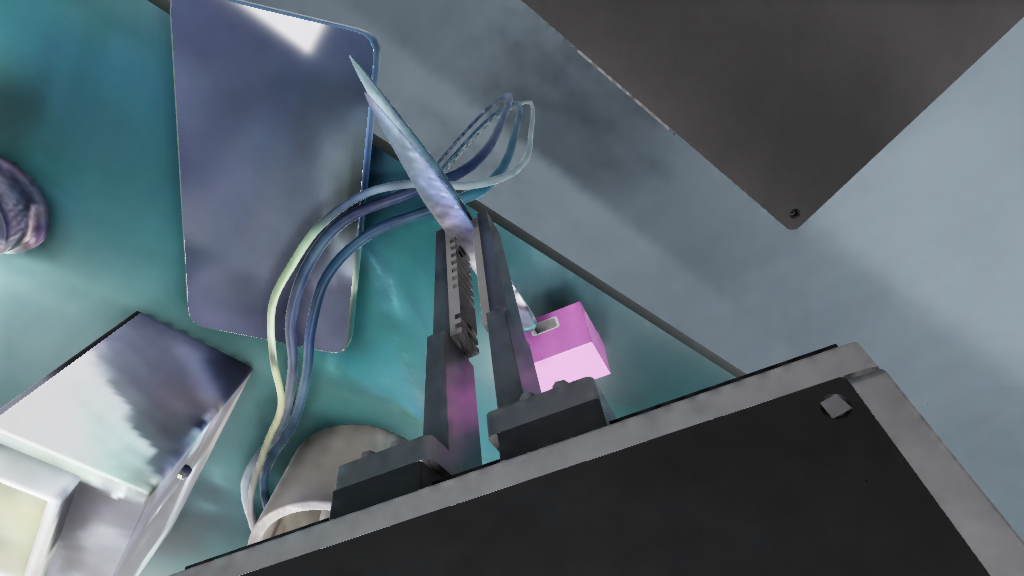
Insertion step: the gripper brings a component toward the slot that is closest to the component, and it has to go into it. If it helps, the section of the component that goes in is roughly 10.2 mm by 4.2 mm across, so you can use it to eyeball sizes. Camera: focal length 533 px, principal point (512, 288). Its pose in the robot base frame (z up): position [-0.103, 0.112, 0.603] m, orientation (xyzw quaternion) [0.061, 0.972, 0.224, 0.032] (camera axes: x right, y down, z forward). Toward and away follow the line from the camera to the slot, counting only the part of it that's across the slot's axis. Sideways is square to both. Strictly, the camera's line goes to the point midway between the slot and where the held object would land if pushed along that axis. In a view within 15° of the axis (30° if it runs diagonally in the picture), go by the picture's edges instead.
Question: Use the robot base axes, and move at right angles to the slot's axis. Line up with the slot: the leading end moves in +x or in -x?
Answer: -x
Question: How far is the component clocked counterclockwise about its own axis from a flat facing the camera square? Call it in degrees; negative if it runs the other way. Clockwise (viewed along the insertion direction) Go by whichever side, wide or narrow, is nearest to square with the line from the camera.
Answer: -19
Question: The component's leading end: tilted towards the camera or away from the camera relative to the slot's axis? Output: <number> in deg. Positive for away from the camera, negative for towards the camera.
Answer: -2
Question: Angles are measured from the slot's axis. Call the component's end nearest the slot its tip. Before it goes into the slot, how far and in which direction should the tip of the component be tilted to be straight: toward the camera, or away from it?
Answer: 2° away from the camera
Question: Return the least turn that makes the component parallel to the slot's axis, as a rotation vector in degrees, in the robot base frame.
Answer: [-2, 0, 0]
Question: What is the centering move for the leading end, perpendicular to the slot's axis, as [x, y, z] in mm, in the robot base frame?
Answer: [-6.2, -2.0, -0.1]
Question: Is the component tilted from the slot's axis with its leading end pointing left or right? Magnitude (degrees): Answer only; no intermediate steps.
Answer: 1° left
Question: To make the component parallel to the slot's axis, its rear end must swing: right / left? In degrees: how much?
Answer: 1° left
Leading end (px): (529, 329)
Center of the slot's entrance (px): (544, 326)
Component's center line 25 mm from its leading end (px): (507, 296)
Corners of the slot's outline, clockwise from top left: (532, 325), (554, 317), (557, 326), (534, 335)
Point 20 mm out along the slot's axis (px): (527, 301)
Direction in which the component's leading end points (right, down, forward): [0.40, 0.60, 0.69]
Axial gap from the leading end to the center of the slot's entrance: 1.9 mm
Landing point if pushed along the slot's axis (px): (531, 331)
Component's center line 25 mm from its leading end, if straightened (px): (507, 298)
